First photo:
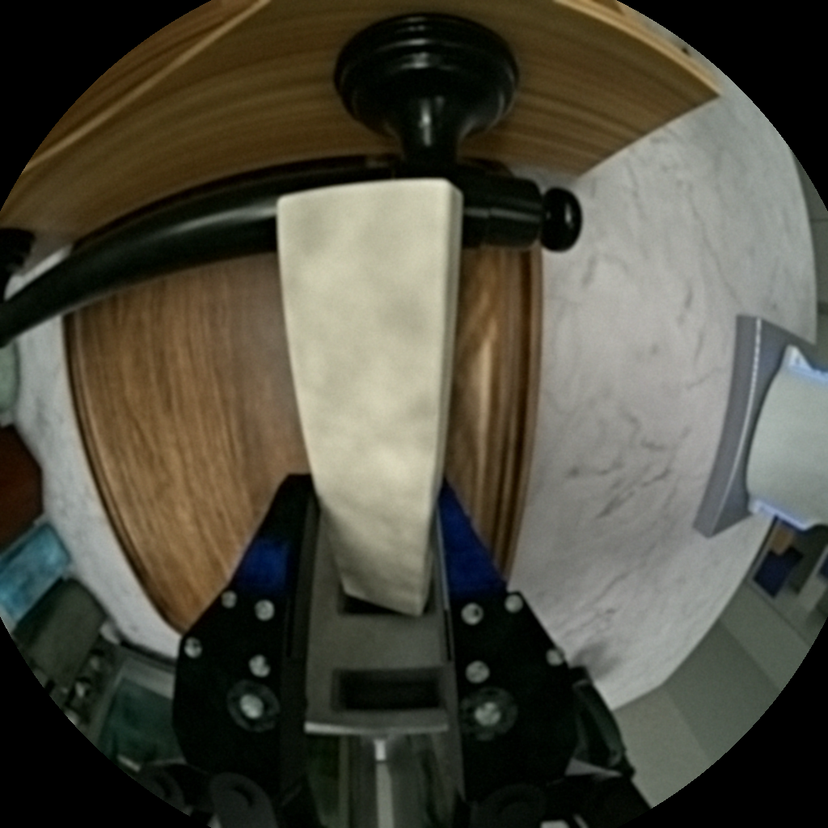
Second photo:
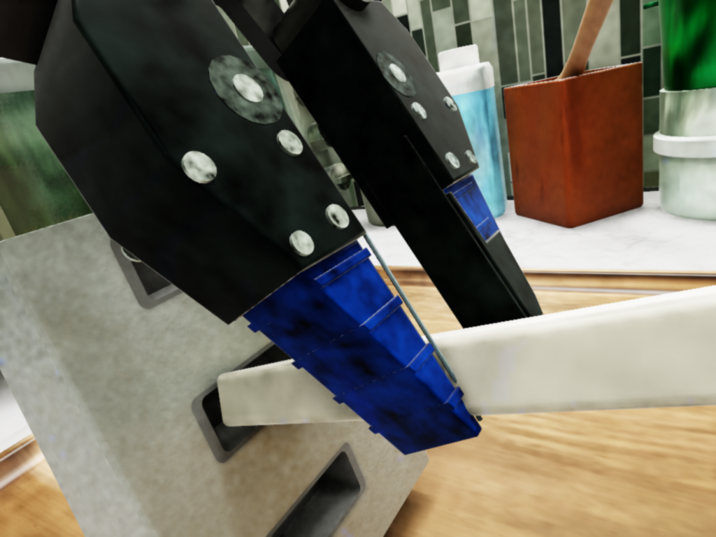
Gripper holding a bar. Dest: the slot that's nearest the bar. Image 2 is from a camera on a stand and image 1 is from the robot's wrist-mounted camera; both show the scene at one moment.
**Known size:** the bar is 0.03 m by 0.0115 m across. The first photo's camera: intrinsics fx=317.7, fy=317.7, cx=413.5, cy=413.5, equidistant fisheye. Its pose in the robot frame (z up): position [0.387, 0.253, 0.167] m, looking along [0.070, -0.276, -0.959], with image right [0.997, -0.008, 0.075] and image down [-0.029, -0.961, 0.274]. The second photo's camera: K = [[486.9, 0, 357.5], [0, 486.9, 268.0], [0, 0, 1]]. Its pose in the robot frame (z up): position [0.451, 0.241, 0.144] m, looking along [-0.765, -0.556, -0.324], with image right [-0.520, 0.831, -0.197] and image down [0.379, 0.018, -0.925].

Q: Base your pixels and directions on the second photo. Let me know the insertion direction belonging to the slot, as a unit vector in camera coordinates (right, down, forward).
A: [-0.77, 0.17, 0.61]

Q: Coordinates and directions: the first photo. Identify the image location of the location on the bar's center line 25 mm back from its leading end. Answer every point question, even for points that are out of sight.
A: (382, 561)

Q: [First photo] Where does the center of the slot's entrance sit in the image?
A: (386, 598)

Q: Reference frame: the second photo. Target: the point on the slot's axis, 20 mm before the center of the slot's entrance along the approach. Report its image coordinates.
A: (321, 385)

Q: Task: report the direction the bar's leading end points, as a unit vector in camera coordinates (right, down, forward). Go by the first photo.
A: [-0.02, 0.85, 0.52]

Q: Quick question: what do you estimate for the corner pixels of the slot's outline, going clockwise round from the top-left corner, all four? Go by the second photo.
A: (199, 400), (293, 330), (312, 376), (226, 455)

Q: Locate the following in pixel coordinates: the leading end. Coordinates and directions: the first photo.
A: (386, 594)

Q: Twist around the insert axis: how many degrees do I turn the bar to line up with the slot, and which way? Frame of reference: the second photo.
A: 22°, counterclockwise

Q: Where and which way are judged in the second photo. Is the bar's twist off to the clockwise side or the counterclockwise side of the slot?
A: clockwise

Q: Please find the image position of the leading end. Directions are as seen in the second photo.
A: (270, 387)

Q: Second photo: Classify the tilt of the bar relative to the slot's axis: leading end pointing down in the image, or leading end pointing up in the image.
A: down

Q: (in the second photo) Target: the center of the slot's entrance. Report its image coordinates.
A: (262, 386)

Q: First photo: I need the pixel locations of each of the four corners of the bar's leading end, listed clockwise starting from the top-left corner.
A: (356, 570), (428, 592), (419, 618), (344, 593)

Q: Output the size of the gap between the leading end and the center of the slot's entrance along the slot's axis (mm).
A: 2.8 mm

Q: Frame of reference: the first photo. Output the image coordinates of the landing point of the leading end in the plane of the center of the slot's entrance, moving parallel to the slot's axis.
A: (386, 597)

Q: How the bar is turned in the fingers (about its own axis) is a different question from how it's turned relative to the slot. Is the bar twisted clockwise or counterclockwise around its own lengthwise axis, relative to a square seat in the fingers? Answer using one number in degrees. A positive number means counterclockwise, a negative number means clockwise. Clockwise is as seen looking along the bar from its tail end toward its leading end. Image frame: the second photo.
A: -21

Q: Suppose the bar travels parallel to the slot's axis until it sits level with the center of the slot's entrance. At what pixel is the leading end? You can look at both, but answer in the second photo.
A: (262, 388)

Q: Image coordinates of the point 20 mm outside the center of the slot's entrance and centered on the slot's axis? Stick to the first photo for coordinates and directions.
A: (383, 570)

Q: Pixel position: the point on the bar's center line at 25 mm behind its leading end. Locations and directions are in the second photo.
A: (344, 378)
